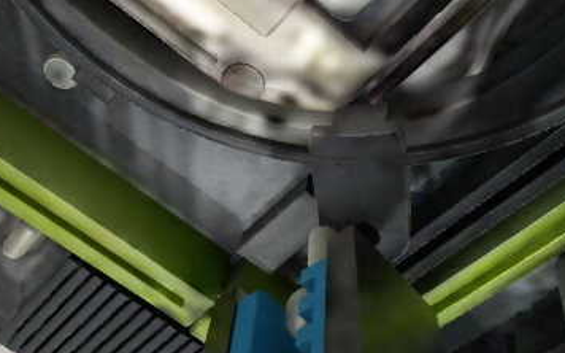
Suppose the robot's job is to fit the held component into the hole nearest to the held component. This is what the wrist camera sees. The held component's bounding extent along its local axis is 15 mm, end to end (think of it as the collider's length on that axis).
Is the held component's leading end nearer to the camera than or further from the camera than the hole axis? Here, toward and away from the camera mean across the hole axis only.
Further

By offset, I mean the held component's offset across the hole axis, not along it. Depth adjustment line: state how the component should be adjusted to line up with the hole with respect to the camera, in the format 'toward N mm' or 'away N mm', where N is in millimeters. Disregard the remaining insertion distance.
toward 0.6 mm
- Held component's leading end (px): (324, 235)
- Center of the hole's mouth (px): (364, 236)
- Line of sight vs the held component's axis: 43°
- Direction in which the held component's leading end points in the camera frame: [0.04, -0.49, 0.87]
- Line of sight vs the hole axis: 43°
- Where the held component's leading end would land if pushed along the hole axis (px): (324, 232)
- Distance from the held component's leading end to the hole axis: 5.3 mm
